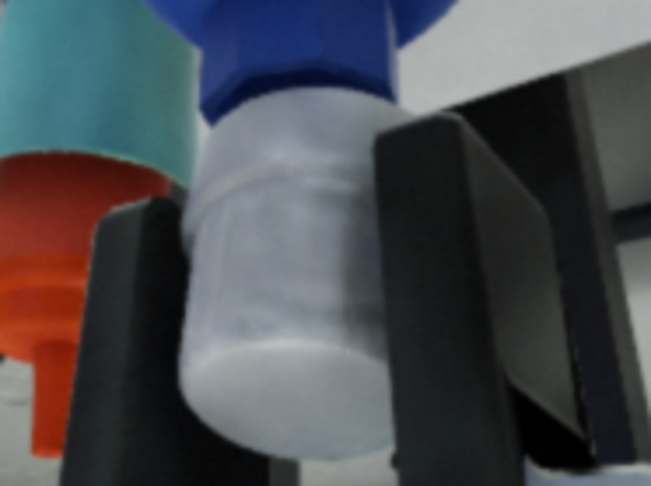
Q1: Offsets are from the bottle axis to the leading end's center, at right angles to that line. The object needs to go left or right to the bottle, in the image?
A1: Left
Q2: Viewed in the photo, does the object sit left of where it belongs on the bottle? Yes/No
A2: No
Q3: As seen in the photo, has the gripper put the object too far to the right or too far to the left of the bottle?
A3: It has put it too far to the right.
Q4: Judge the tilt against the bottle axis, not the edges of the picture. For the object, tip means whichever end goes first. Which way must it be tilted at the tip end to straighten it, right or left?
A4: left
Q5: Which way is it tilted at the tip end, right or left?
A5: right
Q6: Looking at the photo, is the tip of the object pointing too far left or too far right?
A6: It's pointing too far right.
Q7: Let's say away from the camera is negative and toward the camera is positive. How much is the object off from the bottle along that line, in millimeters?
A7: -1.7 mm
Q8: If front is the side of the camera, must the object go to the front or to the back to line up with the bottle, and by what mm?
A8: To the front, 1.7 mm.
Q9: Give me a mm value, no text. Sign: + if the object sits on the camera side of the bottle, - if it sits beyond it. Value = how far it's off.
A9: -1.7
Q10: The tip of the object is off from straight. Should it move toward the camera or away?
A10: toward
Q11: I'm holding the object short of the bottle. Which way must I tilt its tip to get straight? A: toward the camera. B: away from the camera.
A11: A
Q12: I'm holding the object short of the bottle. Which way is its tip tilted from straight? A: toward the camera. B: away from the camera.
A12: B
